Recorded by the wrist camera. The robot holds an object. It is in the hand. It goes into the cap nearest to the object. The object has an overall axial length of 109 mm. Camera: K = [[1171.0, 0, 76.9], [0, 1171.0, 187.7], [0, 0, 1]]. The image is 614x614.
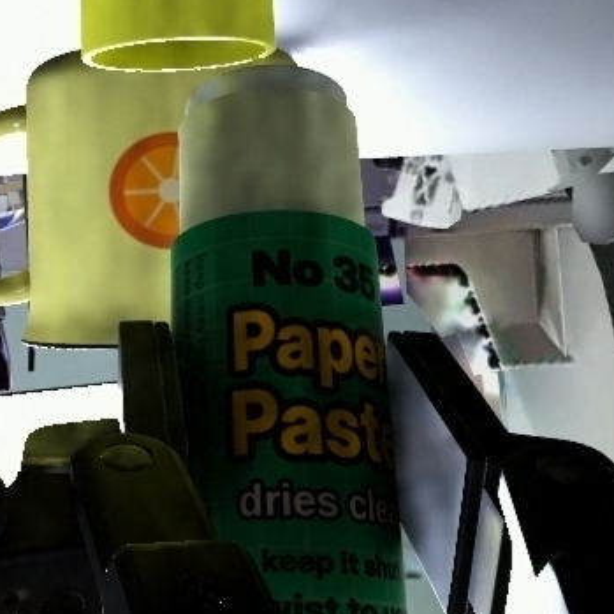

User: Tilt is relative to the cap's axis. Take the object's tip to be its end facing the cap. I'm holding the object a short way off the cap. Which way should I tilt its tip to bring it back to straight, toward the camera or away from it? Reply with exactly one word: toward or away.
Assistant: toward
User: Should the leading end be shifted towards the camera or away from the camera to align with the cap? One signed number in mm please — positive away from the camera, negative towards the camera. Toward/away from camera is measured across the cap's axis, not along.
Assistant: 0
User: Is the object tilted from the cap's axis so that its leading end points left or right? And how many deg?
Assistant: 1° right
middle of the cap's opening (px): (178, 55)
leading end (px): (265, 102)
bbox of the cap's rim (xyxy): [91, 39, 267, 70]
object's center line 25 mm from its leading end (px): (272, 252)
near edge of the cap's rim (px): (174, 39)
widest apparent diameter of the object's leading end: 161 px
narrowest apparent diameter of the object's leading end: 76 px
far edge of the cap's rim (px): (181, 69)
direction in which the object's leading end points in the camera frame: [0.03, -0.91, 0.41]
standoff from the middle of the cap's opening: 8 mm
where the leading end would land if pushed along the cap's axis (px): (262, 50)
